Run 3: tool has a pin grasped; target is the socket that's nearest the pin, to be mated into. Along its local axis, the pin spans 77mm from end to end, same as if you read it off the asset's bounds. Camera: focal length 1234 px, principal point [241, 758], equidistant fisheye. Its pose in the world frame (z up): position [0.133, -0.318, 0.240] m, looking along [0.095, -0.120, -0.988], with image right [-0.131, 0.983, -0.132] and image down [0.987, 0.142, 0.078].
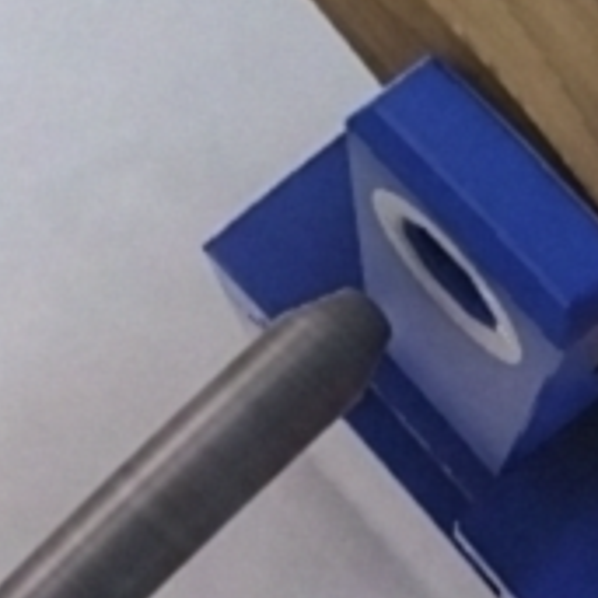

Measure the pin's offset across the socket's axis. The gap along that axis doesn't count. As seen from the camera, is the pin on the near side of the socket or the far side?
far
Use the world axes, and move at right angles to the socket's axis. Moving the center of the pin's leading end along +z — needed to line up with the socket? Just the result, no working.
yes
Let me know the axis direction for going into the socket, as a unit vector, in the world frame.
[-0.74, 0.67, 0.01]
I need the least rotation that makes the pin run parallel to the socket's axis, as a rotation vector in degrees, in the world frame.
[4, 5, -4]
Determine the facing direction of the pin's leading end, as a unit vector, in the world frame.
[-0.78, 0.61, -0.10]
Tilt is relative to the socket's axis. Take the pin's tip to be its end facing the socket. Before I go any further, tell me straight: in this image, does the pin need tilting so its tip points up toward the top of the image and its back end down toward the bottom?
No
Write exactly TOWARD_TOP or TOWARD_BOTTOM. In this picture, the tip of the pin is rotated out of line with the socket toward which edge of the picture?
TOWARD_TOP
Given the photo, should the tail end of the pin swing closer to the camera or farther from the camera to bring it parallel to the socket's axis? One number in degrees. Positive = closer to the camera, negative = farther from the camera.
-7
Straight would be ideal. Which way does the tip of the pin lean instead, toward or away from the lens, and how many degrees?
Away from the lens, 7°
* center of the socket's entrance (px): [447, 276]
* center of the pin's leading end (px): [371, 310]
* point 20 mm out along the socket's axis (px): [220, 464]
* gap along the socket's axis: 5.0 mm
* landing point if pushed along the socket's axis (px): [425, 266]
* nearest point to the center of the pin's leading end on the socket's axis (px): [391, 321]
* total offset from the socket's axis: 3.8 mm
